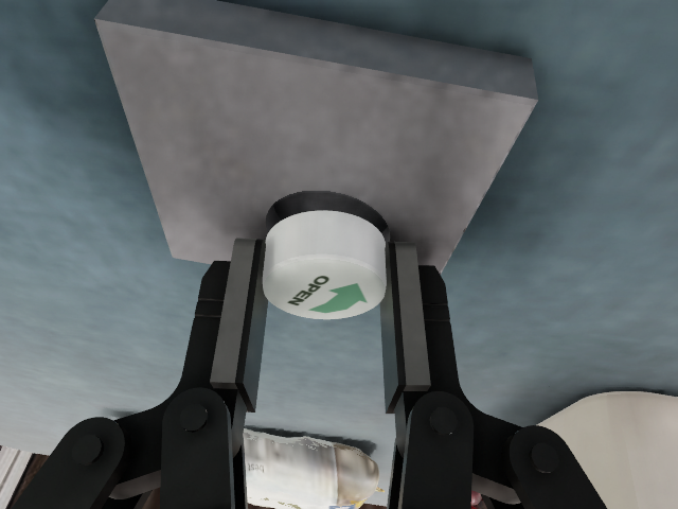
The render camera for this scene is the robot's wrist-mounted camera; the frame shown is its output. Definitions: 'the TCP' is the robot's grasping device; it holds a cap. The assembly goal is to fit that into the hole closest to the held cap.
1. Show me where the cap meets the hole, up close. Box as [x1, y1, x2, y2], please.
[150, 110, 410, 370]
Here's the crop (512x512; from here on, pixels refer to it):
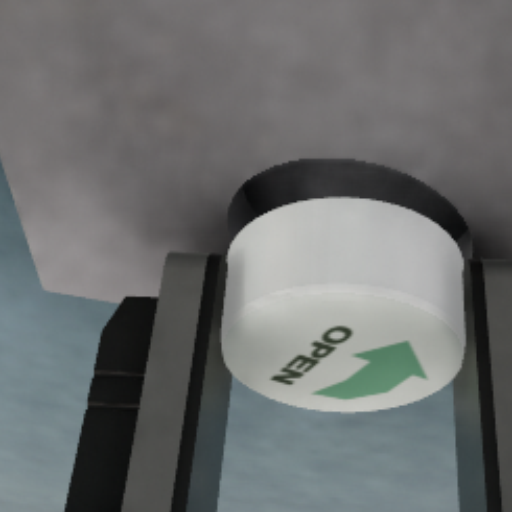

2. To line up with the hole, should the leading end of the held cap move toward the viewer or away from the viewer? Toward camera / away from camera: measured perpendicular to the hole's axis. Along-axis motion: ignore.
Toward

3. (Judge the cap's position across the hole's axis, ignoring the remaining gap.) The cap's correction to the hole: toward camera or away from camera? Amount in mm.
Toward camera, 3.7 mm.

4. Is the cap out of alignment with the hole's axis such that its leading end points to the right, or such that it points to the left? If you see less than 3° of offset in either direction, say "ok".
Left

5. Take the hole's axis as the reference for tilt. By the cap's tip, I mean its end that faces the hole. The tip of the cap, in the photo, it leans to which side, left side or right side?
left
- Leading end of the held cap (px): [345, 271]
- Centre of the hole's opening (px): [348, 242]
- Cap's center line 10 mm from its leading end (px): [343, 334]
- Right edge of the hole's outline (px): [470, 264]
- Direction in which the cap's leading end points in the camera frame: [0.01, -0.83, 0.55]
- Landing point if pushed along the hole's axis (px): [347, 258]
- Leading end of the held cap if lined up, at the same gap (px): [346, 255]
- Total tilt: 7°
